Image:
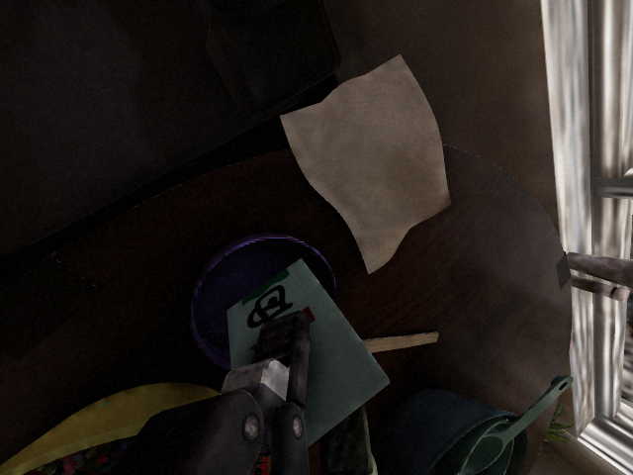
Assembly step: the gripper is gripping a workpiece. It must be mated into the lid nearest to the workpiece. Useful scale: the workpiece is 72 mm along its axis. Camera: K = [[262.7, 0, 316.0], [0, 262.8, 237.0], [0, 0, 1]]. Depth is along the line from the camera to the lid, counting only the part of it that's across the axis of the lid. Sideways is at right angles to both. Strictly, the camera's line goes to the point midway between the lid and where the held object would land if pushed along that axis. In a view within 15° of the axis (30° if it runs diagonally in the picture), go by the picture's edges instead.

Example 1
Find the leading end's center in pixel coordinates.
(287, 310)
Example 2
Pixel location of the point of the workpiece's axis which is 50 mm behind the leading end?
(314, 374)
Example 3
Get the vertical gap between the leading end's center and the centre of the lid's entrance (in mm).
10 mm
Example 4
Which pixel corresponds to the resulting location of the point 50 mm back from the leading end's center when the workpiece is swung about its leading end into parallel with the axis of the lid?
(322, 362)
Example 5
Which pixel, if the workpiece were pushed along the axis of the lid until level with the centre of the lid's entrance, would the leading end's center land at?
(282, 303)
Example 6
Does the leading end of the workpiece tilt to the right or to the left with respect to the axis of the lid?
Right
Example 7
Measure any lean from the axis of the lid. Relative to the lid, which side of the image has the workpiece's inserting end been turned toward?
Right
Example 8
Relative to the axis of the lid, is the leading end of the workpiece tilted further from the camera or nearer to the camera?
Nearer
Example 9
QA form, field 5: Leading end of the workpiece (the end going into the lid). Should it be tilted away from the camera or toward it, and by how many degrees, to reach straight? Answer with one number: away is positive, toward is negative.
3.5°
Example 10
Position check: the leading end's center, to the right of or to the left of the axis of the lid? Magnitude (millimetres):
Right, 7 mm
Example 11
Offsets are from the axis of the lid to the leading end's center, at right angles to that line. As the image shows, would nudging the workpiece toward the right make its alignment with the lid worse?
Yes
